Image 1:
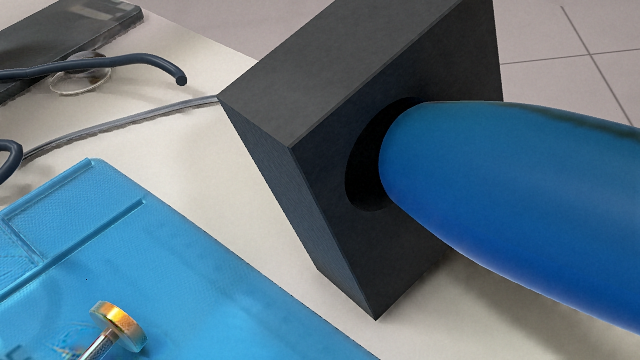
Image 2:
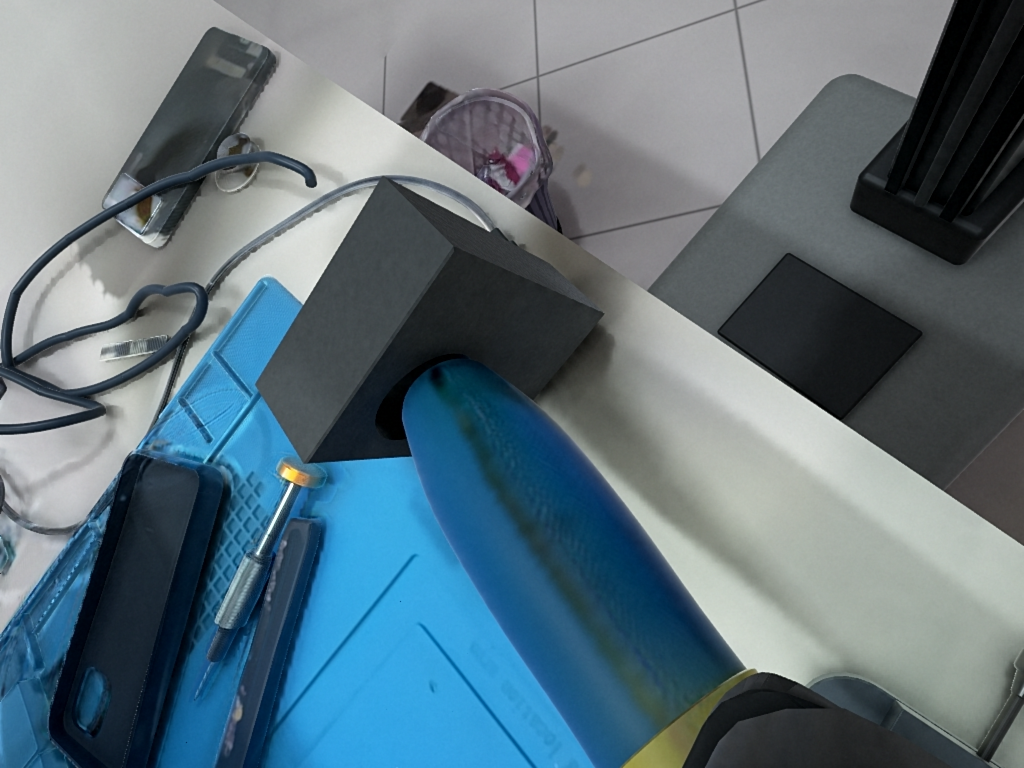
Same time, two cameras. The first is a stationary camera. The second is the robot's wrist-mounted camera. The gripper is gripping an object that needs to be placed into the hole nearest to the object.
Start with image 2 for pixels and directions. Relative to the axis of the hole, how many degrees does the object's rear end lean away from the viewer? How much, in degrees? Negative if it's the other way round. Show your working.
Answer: If it were straight, the object would be seen about 61° from end-on
It's seen about 48° from end-on
Its rear end leans 61 - 48 = 13° toward the viewer, so its leading end points away from the viewer
So: -13
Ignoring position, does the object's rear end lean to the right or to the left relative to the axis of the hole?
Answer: left
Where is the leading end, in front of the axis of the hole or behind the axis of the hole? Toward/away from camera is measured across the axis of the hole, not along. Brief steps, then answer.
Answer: Image 2: leading end at (445, 394), hole at (427, 398)
Image 1: leading end at (413, 153), hole at (392, 156)
Let g be the gap along the axis, d the offset away from image 2's camera, and s the offset to the right in image 2
s ≈ 4.8 mm
In image 2 it looks 2.3 mm out along the axis: 0.87 g + 0.49 d - 0.01 s = 2.3
In image 1 it looks -3.9 mm across the axis (down is positive): 0.8 d - 0.6 s = -3.9
Solving: g = 3.4 mm, d = -1.3 mm
So: in front
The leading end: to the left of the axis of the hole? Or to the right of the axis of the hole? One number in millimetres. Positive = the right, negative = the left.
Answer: 4.8
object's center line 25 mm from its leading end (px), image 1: (482, 176)
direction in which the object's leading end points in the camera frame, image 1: [-0.58, -0.27, 0.77]
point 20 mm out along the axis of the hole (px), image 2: (465, 445)
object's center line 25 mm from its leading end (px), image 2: (484, 449)
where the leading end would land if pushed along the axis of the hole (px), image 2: (438, 387)
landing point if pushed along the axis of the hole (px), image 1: (405, 147)
